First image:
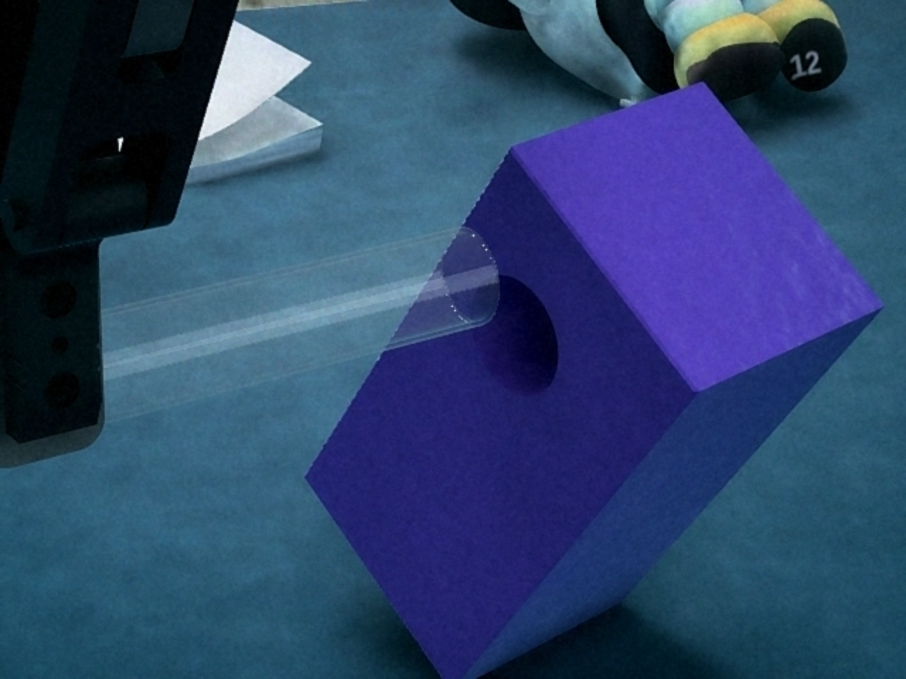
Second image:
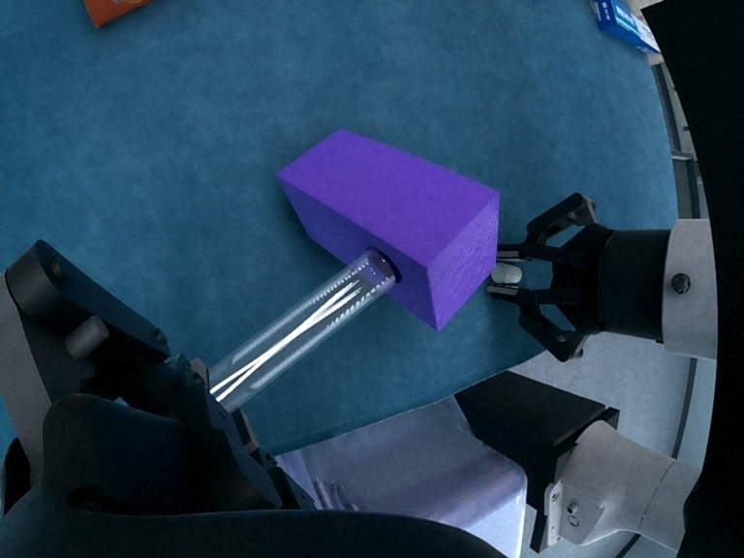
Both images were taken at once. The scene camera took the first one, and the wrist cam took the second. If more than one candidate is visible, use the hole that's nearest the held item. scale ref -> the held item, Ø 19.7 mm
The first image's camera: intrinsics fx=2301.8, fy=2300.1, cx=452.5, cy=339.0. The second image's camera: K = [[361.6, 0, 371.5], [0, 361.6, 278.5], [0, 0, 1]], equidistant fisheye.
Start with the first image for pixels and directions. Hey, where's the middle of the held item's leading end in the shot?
[470, 275]
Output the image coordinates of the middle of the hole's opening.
[513, 335]
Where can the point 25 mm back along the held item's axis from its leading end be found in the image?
[363, 302]
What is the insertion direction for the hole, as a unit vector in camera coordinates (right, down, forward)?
[0.74, -0.30, 0.61]
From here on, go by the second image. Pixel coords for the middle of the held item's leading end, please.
[381, 268]
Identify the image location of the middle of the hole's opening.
[383, 264]
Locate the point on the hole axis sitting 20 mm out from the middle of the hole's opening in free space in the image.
[355, 291]
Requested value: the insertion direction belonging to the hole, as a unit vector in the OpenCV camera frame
[0.70, -0.66, 0.27]
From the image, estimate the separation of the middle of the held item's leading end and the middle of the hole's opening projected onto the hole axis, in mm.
7 mm
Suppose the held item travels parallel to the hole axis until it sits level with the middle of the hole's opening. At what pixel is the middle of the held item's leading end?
[391, 258]
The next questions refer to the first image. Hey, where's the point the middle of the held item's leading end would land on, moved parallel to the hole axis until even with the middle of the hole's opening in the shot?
[496, 265]
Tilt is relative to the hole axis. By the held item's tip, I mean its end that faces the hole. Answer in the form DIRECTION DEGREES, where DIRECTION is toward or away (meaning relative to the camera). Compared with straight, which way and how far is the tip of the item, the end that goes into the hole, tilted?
toward 4
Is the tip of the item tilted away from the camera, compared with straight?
No
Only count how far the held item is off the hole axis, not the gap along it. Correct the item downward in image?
Yes
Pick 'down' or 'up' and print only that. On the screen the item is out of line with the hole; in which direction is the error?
up
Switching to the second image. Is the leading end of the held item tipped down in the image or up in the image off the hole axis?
Down
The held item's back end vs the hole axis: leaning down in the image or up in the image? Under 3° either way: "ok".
Up
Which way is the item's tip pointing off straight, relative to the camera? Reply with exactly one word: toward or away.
away
